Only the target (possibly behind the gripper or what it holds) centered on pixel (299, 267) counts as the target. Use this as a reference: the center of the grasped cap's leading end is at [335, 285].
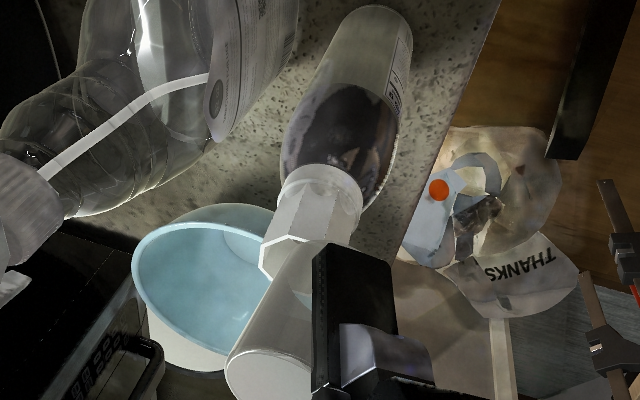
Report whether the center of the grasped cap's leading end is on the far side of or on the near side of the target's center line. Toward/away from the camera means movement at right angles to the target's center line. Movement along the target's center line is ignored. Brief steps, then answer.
Leading end at [335, 285], target at [299, 267]
Gap along the axis ≈ 7.3 mm
Pushed straight on, it lands at [339, 268]
Its miss has a component of 10.7 px to the near side
Scale that way ≈ 1.99 px/mm
Offset = 10.7 / 1.99 = 5.4 mm
Answer: near side
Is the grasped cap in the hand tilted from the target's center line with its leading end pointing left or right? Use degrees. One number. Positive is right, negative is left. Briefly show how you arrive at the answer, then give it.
Leading end at [335, 285]
30 mm back along its center line: [299, 361]
If it were straight, that would be at [314, 371]
The difference has a component of 17.5 px left
At about 3.78 px/mm, that's 17.5 / 3.78 = 4.6 mm
Its tail end leans asin(4.6 / 30) = 9° that way, so its leading end points right
Answer: 9
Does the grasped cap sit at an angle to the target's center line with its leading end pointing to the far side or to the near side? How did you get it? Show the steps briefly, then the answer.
Leading end at [335, 285]
30 mm back along its center line: [299, 361]
If it were straight, that would be at [314, 371]
The difference has a component of 3.3 px to the near side
At about 1.97 px/mm, that's 3.3 / 1.97 = 1.7 mm
Its tail end leans asin(1.7 / 30) = 3° that way, so its leading end points to the far side
Answer: far side
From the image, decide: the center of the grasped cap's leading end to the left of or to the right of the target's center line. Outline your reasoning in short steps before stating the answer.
Leading end at [335, 285], target at [299, 267]
Gap along the axis ≈ 7.3 mm
Pushed straight on, it lands at [339, 268]
Its miss has a component of 38.6 px right
Scale that way ≈ 3.02 px/mm
Offset = 38.6 / 3.02 = 12.8 mm
Answer: right
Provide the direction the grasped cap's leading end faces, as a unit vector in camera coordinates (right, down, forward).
[0.34, -0.53, 0.78]
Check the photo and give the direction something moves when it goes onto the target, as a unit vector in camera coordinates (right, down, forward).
[0.21, -0.62, 0.75]
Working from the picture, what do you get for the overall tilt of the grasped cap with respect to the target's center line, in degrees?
9°
